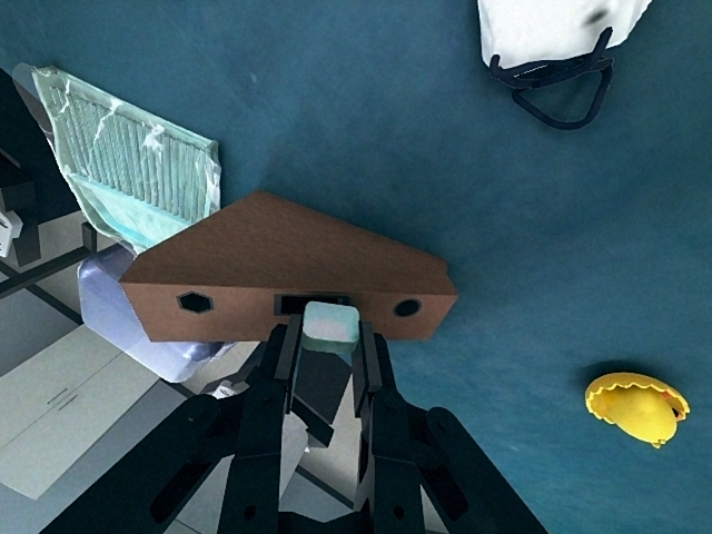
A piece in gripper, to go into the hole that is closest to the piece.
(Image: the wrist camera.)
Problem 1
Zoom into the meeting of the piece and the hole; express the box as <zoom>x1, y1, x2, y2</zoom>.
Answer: <zoom>220, 230, 400, 410</zoom>
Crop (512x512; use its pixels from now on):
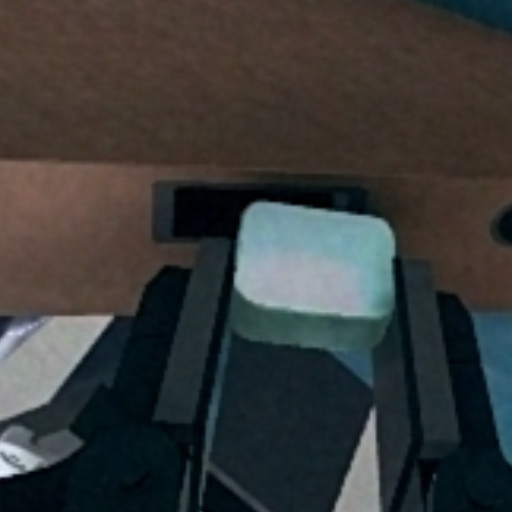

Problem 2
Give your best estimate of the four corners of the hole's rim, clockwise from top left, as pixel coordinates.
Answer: (173, 186), (350, 192), (337, 240), (171, 237)

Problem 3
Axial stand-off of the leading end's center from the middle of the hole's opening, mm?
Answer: 4 mm

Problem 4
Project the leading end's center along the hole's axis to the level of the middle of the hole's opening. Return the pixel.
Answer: (314, 212)

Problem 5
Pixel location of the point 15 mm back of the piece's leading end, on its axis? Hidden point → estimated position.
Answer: (311, 294)

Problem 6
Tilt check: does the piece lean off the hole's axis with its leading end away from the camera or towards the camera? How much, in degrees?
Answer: 5° away

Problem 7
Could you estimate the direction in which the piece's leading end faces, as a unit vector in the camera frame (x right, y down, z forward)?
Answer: [-0.03, -0.60, 0.80]

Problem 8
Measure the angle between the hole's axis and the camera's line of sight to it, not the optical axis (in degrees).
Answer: 50

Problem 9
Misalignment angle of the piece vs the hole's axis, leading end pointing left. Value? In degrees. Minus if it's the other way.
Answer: -7

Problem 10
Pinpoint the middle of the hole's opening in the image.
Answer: (260, 215)

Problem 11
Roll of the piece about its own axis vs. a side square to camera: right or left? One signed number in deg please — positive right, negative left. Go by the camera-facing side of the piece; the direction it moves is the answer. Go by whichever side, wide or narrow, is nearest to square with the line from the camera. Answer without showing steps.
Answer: 7
